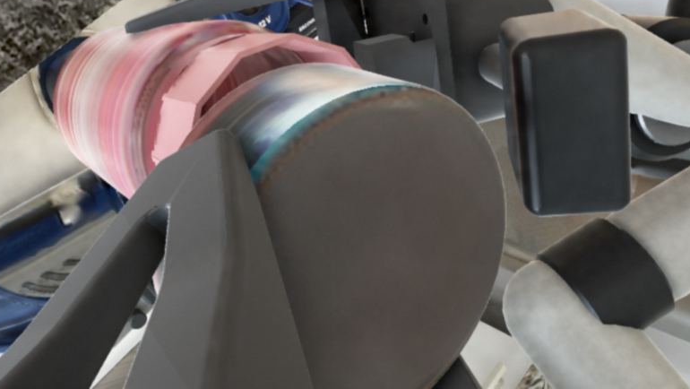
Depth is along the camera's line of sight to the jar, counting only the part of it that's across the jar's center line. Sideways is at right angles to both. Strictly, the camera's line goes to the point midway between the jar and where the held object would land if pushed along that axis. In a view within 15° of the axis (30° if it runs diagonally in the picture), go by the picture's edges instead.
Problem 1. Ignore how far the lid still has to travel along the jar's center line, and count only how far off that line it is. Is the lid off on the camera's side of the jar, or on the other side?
the camera's side
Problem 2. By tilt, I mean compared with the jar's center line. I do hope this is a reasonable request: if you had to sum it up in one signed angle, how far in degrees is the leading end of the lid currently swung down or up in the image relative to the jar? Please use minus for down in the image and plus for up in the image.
+5°
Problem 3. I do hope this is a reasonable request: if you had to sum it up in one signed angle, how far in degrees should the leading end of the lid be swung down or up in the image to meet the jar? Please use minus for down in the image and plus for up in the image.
-5°
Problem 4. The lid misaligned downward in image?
Yes
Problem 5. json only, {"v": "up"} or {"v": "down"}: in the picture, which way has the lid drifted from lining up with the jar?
{"v": "down"}
